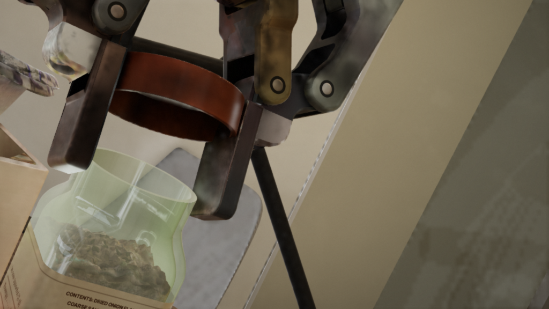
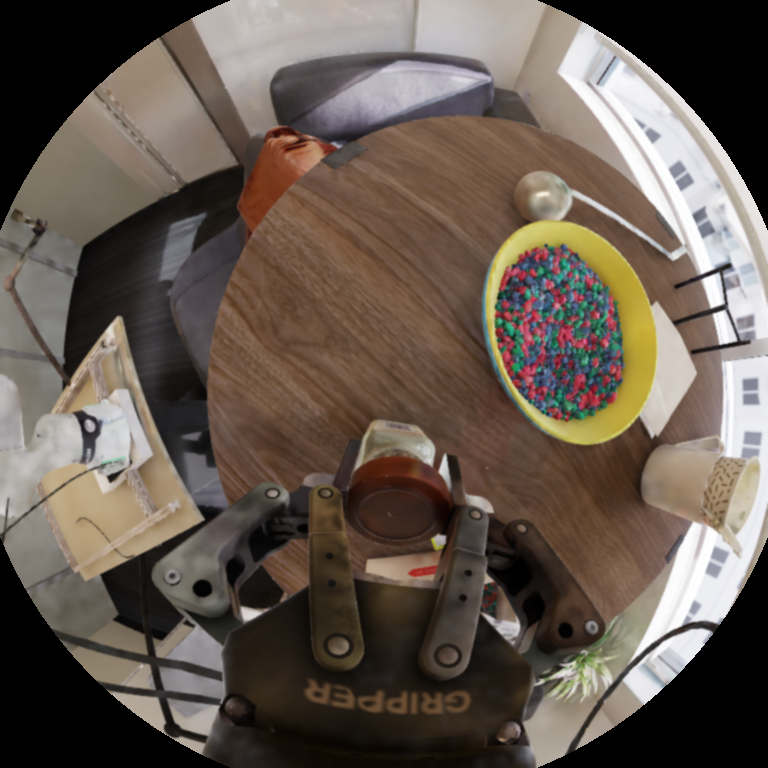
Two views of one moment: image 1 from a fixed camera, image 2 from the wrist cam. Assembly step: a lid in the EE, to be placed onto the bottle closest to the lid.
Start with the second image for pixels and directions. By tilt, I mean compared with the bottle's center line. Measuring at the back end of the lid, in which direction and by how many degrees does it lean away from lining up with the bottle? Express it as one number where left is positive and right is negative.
+6.7°
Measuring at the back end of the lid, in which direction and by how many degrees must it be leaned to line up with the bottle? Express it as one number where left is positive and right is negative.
-6.7°
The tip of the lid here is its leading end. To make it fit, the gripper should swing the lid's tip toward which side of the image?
Left
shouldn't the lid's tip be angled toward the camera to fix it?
no
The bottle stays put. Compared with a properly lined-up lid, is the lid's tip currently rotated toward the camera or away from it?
The tip is rotated 23.4° toward the camera.
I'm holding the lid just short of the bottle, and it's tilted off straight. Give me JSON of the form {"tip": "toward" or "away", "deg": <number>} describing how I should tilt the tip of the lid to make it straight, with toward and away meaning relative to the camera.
{"tip": "away", "deg": 23.4}
